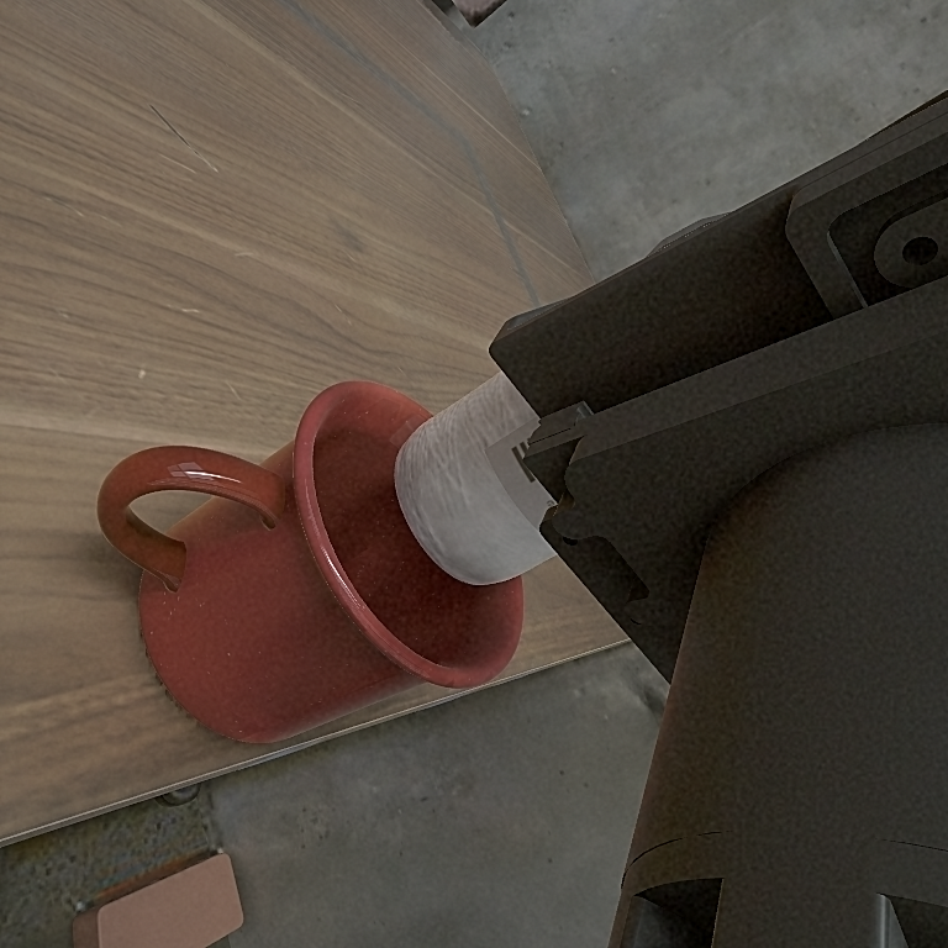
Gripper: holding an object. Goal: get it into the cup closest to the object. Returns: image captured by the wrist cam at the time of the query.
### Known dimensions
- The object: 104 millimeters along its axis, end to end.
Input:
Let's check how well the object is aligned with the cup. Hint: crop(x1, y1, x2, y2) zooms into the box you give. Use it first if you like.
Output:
crop(190, 260, 750, 820)
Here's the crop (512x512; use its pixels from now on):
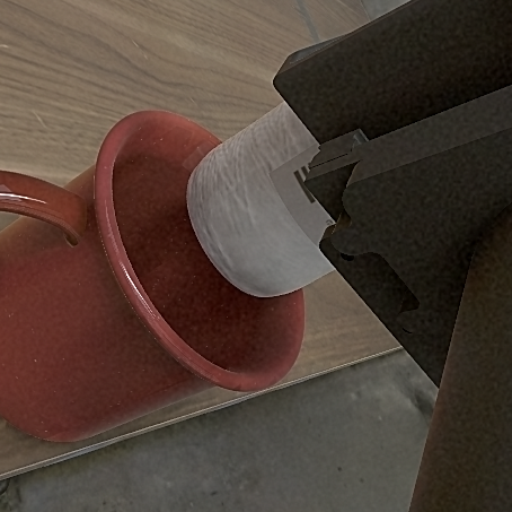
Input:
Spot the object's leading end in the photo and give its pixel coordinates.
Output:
(227, 234)
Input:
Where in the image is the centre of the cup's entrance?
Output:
(218, 239)
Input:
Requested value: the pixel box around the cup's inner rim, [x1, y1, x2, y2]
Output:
[113, 118, 300, 374]
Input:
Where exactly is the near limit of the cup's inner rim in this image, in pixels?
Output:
(140, 282)
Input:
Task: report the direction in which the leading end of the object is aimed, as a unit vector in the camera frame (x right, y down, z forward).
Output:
[-0.79, 0.48, 0.39]
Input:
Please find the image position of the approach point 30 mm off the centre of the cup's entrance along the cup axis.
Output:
(295, 197)
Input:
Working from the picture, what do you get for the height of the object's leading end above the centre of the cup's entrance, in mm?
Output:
3.4 mm
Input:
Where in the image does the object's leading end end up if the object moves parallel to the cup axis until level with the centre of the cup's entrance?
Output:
(219, 239)
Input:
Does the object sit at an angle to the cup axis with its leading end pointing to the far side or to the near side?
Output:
Near side
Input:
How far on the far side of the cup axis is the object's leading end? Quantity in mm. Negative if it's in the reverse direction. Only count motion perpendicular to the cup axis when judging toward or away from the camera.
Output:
0.6
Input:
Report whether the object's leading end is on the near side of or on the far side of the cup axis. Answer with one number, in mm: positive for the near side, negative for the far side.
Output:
-0.6
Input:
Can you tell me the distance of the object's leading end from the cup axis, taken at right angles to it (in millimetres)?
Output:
0.7 mm
